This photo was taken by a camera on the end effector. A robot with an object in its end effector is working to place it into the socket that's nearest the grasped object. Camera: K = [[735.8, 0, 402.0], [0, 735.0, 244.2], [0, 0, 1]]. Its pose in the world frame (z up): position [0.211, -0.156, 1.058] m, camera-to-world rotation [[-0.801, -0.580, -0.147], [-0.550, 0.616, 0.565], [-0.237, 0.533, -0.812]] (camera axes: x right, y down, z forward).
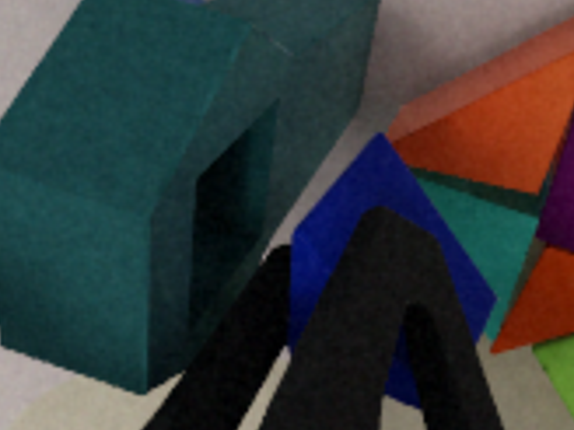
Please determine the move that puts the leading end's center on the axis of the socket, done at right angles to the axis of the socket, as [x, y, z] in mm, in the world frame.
[0.4, -1.1, 2.0]
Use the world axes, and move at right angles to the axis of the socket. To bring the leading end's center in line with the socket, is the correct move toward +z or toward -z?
+z
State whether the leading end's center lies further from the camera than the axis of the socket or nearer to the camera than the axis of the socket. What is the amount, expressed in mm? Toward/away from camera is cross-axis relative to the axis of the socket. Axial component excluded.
further, 2.3 mm
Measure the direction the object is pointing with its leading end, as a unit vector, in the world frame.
[0.91, 0.40, -0.14]
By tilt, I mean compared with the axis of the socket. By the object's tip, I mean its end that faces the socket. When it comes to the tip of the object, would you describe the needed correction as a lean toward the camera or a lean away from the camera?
Toward
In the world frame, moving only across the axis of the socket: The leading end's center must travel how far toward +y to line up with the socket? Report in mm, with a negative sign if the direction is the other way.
-1.1
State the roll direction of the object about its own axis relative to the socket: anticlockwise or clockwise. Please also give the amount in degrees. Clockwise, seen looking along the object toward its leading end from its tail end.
anticlockwise, 8°
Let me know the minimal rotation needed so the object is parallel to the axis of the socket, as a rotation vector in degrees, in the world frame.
[3, -7, -2]
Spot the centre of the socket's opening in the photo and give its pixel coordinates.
(235, 211)
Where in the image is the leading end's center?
(331, 241)
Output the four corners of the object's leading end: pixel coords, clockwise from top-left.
(376, 128), (361, 249), (286, 355), (290, 229)
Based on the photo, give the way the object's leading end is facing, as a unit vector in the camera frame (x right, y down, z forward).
[-0.91, -0.35, 0.21]
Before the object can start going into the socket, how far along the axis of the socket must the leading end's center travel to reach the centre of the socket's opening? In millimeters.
15.9 mm
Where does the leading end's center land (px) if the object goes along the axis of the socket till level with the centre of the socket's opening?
(239, 211)
